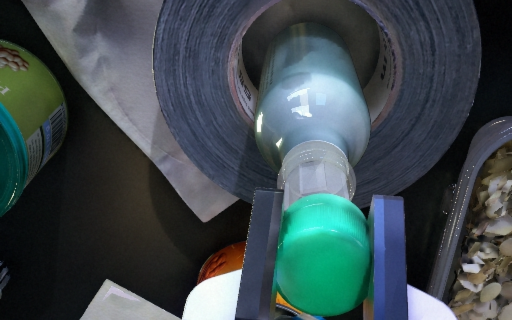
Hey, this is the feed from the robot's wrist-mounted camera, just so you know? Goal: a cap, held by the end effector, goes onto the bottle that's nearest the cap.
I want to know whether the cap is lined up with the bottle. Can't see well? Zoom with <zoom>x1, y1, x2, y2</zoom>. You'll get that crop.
<zoom>220, 110, 430, 320</zoom>
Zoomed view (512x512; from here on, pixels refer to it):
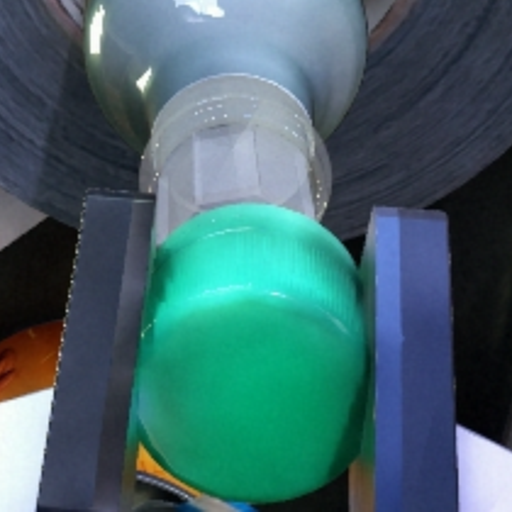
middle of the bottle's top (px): [241, 258]
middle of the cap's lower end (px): [251, 304]
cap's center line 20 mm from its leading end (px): [250, 399]
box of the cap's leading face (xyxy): [140, 202, 365, 401]
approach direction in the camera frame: [0.06, -0.44, 0.90]
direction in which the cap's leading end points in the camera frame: [0.12, -0.35, 0.93]
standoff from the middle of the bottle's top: 13.3 mm
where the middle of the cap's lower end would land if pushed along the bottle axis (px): [246, 243]
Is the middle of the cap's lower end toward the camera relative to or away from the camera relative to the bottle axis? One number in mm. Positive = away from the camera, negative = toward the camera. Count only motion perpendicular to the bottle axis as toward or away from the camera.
-2.1
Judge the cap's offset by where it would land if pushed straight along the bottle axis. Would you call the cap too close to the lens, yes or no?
Yes
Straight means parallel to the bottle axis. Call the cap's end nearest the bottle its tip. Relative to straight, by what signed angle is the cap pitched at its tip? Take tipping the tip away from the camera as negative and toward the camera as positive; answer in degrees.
-6°
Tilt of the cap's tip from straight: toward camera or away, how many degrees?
Away, 6°
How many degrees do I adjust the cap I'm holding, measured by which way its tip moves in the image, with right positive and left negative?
-3°
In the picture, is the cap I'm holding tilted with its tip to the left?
No
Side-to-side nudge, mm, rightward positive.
-0.7 mm
